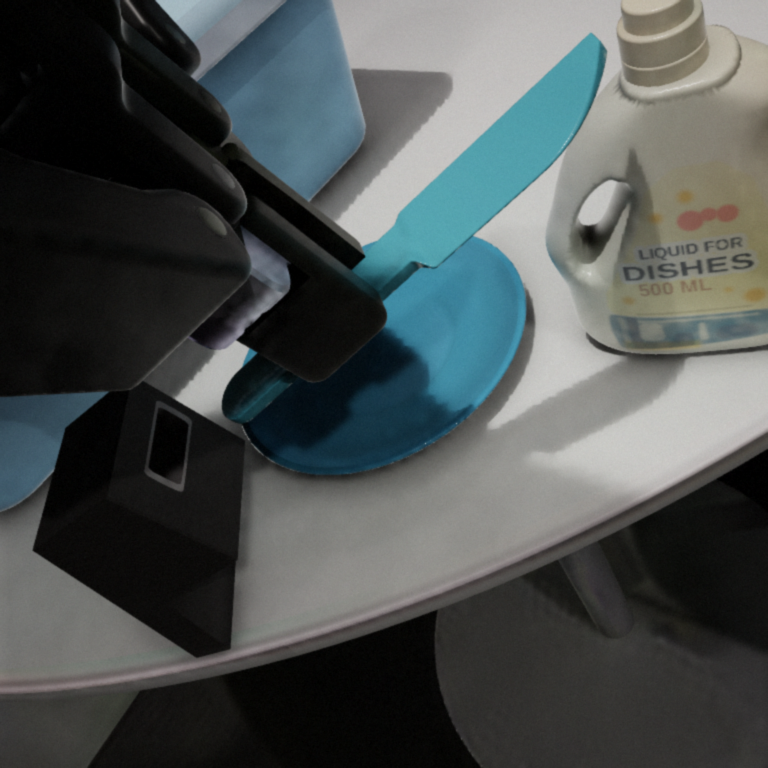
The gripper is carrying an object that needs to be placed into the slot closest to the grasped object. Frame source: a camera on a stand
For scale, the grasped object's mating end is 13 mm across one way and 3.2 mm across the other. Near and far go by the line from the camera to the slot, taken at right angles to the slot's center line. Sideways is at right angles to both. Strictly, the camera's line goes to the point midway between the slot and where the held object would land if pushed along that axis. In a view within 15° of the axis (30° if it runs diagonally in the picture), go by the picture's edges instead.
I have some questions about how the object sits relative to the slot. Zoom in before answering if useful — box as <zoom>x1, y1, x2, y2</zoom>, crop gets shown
<zoom>130, 310, 330, 510</zoom>
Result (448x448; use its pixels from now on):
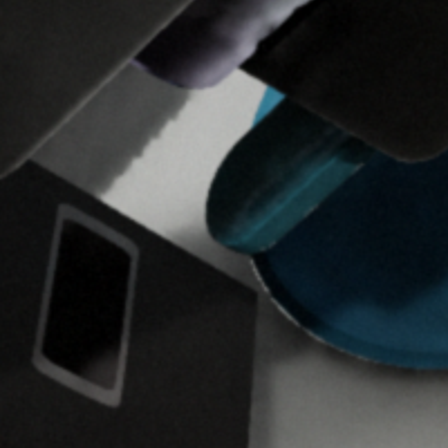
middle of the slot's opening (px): (88, 302)
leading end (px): (215, 228)
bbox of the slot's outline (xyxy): [40, 214, 132, 395]
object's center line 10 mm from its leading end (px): (284, 165)
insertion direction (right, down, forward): [-0.75, 0.50, 0.44]
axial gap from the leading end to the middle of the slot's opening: 18.9 mm
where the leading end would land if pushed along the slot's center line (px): (93, 317)
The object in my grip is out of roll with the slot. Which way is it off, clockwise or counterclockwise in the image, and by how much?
Counterclockwise, by 5°.
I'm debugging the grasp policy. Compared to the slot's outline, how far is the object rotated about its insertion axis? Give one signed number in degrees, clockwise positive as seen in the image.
-5°
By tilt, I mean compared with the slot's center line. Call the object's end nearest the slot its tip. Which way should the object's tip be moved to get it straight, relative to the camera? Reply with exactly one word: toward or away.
away
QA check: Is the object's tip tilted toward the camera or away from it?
The tip is tilted 8° toward the camera.
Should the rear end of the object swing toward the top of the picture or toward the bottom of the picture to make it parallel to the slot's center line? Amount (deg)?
6 deg down
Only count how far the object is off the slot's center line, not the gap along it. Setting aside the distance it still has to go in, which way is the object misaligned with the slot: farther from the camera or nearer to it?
Nearer
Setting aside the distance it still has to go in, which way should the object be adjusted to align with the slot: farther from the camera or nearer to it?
Farther
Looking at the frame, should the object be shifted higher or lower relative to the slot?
Higher
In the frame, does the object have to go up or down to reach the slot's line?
It has to go up in the frame.
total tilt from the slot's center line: 10 deg
